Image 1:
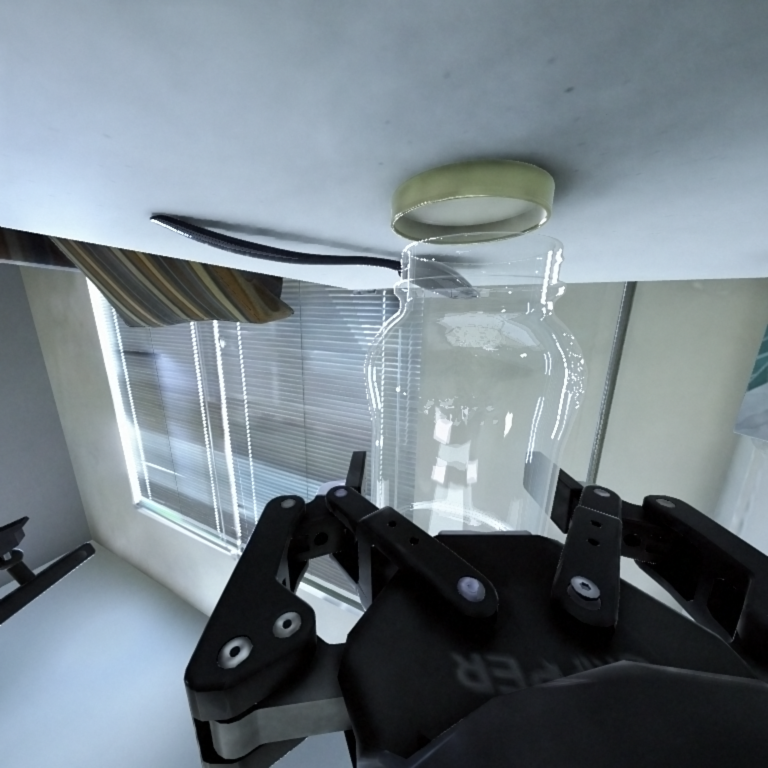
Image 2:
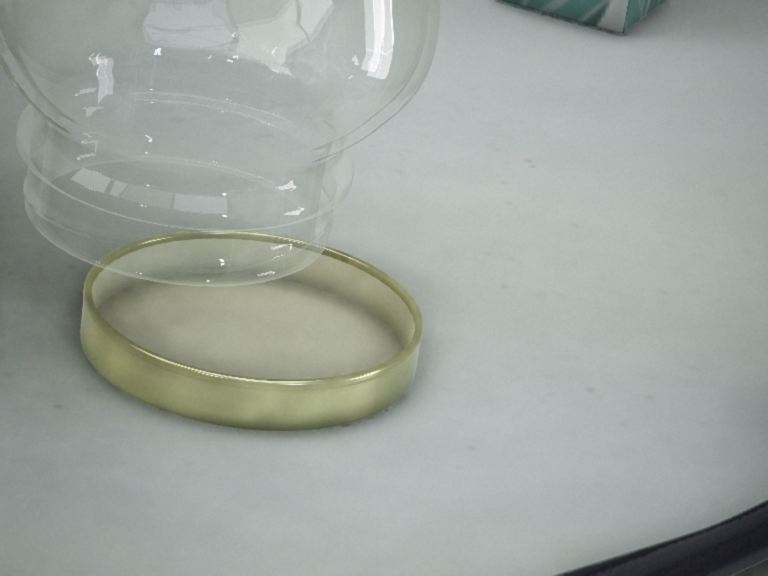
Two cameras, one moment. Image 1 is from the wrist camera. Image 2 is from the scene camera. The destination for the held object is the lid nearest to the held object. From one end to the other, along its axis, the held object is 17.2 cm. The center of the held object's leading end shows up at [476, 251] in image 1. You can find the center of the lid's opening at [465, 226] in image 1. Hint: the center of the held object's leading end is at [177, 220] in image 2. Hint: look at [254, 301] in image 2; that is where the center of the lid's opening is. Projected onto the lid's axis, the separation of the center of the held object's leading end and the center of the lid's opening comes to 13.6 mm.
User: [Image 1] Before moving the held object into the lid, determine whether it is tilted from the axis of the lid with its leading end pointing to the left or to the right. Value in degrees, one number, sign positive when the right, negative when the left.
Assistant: 0
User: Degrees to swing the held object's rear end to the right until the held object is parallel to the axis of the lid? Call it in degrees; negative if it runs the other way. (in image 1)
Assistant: 0
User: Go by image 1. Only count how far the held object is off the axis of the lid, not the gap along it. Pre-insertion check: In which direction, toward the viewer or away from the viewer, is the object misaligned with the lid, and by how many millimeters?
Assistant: Toward the viewer, 16.2 mm
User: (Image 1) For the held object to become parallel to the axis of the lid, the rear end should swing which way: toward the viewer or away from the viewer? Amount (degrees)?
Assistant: toward, 1°
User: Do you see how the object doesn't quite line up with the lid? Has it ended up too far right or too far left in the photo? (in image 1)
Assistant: It's ended up too far right.
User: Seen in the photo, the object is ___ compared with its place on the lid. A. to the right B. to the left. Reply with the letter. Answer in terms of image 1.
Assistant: A
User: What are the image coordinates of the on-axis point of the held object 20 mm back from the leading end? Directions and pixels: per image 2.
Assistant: [189, 124]
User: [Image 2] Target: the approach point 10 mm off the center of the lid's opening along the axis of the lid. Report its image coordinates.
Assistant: [260, 255]
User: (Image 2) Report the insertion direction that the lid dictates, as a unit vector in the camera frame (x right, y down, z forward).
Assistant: [-0.14, 0.90, 0.42]
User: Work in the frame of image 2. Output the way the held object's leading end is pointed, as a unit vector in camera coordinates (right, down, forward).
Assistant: [-0.15, 0.89, 0.43]
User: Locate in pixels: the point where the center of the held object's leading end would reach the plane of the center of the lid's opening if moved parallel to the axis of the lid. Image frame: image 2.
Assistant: [169, 283]
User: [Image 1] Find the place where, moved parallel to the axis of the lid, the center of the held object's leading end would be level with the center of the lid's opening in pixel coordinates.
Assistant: [480, 212]
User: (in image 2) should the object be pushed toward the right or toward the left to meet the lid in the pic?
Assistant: toward the right
